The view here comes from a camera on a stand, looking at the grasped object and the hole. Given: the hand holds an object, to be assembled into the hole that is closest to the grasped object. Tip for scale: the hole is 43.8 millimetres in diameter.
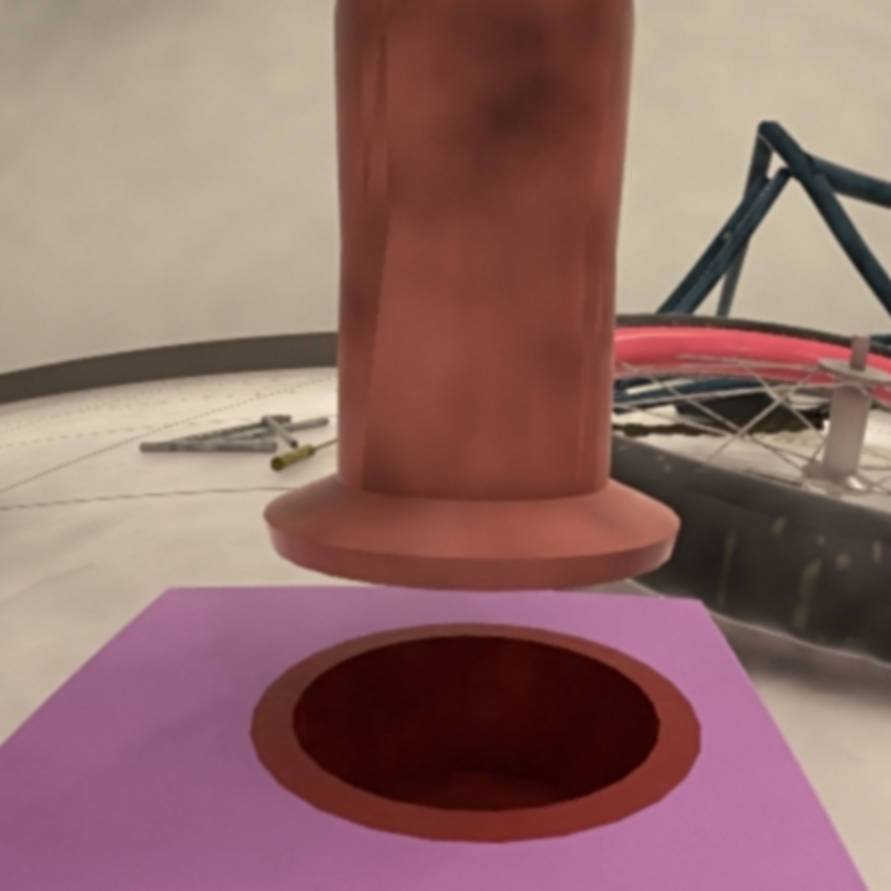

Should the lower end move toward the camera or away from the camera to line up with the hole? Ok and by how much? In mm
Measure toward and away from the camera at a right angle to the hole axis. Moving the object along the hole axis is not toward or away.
Away, 1.9 mm

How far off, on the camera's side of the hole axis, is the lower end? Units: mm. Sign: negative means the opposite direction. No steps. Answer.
1.9

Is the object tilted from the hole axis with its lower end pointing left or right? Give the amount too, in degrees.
0°

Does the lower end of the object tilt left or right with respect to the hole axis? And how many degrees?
0°
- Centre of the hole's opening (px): [476, 704]
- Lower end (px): [471, 528]
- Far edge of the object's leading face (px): [472, 490]

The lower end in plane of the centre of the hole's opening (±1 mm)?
No
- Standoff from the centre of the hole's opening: 22.1 mm
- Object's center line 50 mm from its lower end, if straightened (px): [479, 62]
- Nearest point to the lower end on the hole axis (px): [480, 524]
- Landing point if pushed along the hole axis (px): [467, 712]
